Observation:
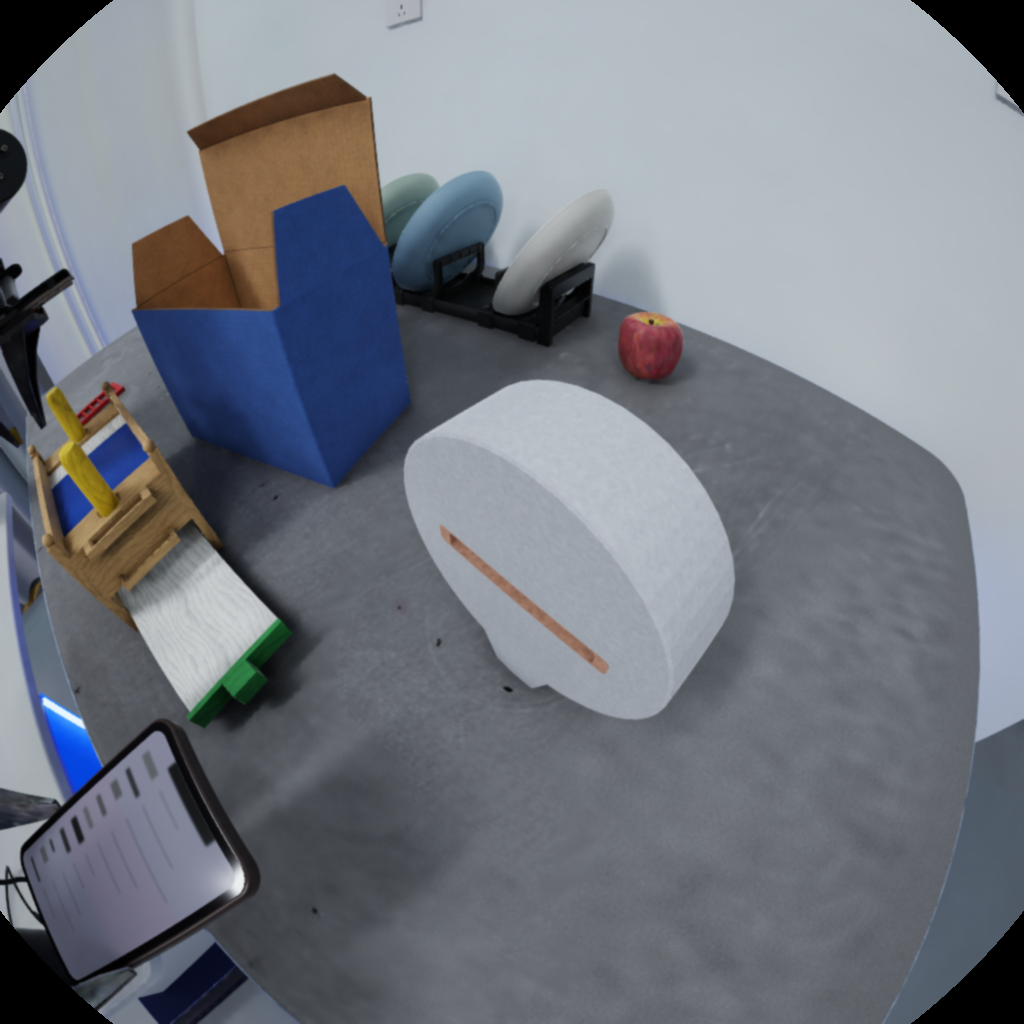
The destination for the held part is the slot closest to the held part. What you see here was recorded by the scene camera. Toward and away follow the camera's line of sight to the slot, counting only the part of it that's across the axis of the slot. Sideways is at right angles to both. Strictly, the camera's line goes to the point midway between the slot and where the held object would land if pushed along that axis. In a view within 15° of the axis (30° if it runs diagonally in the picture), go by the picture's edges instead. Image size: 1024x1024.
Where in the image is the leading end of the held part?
(211, 793)
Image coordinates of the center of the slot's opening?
(516, 595)
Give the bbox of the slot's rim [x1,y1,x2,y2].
[450, 534, 594, 662]
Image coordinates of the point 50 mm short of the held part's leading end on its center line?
(141, 848)
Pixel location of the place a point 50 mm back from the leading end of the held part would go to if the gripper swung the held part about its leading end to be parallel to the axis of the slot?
(135, 850)
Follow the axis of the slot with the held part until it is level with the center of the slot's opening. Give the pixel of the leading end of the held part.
(490, 568)
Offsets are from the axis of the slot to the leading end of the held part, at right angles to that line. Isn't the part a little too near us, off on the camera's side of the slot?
No
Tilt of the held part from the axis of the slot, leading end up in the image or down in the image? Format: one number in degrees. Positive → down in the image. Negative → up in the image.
0
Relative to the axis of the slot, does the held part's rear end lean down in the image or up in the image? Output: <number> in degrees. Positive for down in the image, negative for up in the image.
0
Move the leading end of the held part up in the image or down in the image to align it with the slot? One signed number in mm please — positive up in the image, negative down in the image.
-15.1
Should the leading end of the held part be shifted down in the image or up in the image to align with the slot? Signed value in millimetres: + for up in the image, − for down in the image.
-15.1
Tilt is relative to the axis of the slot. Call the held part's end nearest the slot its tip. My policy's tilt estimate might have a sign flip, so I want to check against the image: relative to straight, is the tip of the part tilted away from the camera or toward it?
The tip is tilted toward the camera.
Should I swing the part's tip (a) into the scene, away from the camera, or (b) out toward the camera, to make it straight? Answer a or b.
a
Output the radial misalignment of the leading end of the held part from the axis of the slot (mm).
15.3 mm
